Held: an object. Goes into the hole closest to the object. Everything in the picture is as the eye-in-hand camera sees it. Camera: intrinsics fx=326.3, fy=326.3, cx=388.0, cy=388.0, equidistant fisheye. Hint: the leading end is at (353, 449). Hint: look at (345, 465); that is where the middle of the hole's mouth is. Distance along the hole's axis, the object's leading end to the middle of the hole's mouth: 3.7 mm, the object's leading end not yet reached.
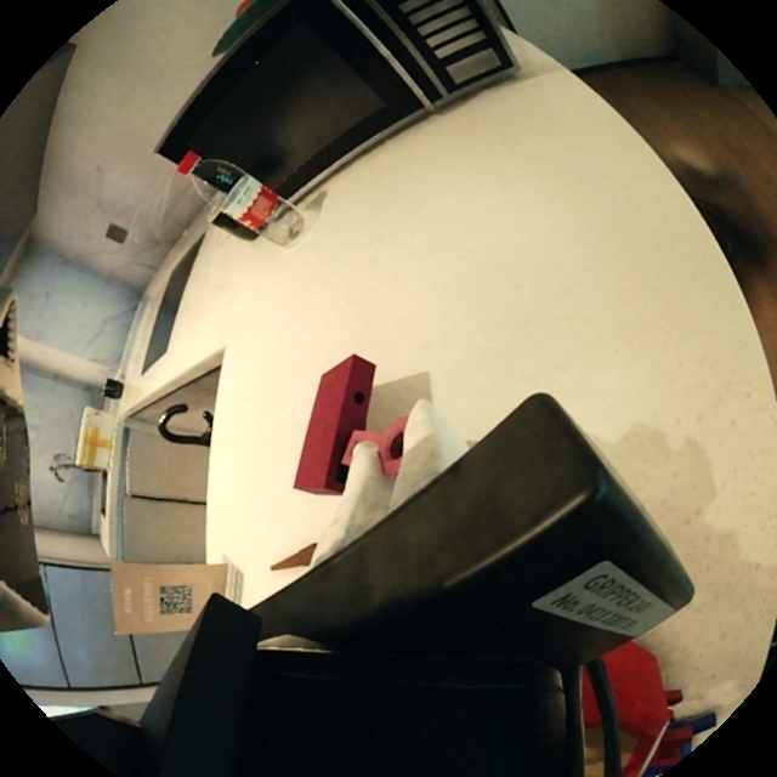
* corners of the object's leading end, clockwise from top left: (353, 430), (364, 435), (352, 467), (341, 462)
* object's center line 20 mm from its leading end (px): (370, 452)
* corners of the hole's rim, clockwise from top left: (342, 446), (355, 450), (348, 485), (335, 481)
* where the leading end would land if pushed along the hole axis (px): (349, 449)
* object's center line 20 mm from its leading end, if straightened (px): (373, 444)
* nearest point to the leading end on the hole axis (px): (348, 465)
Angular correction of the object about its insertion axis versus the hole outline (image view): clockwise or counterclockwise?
counterclockwise
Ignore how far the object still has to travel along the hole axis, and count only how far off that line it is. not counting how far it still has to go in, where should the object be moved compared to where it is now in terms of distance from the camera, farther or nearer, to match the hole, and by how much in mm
nearer, 5 mm
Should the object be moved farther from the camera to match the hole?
No
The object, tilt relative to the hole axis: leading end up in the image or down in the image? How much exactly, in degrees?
11 degrees up
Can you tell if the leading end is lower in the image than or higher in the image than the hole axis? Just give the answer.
higher
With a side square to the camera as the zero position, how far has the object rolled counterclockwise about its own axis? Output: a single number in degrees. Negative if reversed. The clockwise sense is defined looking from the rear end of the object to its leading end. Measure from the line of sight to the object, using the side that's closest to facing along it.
-12
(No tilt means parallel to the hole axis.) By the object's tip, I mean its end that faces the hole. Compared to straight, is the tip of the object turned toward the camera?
No
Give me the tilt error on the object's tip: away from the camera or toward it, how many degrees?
Away from the camera, 7°
